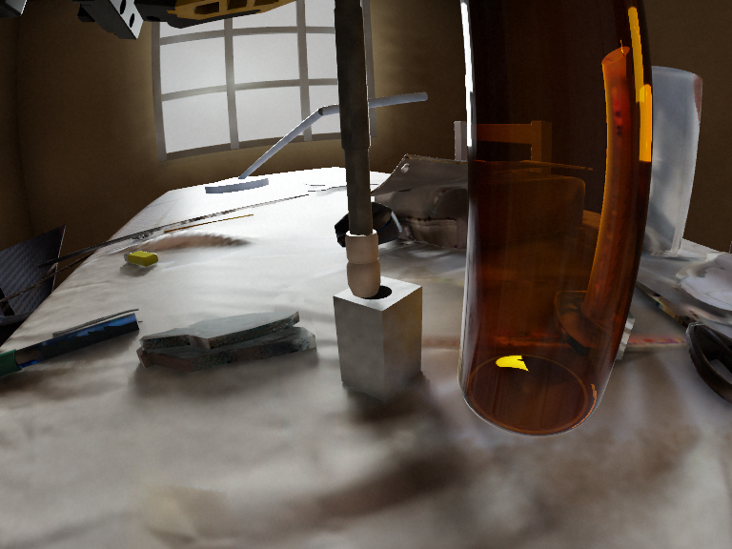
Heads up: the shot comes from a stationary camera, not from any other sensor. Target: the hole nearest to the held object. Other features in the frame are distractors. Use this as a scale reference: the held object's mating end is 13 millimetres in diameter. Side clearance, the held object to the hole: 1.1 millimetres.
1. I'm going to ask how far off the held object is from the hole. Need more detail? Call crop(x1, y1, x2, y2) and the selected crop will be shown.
crop(270, 170, 450, 350)
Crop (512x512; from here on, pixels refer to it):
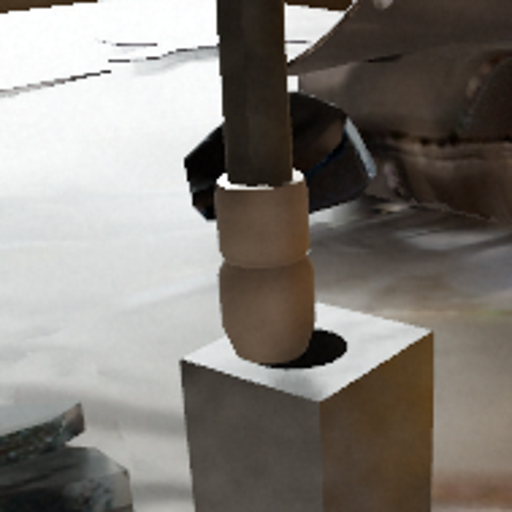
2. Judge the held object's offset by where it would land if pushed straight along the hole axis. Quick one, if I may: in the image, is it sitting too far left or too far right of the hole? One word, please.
left
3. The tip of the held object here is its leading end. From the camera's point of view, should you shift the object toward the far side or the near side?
The far side
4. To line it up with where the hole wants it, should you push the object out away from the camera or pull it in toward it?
Push out
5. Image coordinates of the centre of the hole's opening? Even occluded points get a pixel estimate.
[296, 347]
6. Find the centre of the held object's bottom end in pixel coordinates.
[271, 356]
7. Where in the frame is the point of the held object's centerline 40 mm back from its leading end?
[253, 71]
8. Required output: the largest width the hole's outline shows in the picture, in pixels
103 px
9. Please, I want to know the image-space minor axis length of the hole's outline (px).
42 px
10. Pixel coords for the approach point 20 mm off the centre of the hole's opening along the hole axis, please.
[289, 217]
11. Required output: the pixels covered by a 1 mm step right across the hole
6.8
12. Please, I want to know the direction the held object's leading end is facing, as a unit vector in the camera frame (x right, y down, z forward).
[0.06, 0.93, 0.35]
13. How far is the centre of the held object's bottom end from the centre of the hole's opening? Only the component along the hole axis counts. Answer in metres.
0.002 m
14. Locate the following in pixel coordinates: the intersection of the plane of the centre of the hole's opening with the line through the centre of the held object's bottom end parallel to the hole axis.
[271, 367]
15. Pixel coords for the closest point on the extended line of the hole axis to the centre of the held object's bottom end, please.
[295, 336]
